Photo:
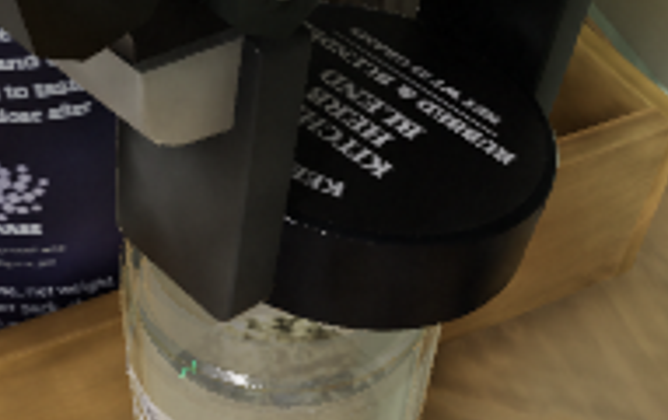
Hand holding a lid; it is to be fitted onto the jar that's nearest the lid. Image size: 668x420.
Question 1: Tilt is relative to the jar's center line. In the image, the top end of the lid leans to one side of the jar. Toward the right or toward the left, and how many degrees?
Toward the right, 7°
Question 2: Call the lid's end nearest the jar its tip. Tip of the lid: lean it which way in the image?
Right
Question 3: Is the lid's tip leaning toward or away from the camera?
It's leaning toward the camera.
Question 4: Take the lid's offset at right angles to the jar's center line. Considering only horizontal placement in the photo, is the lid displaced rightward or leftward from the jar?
It's displaced rightward.
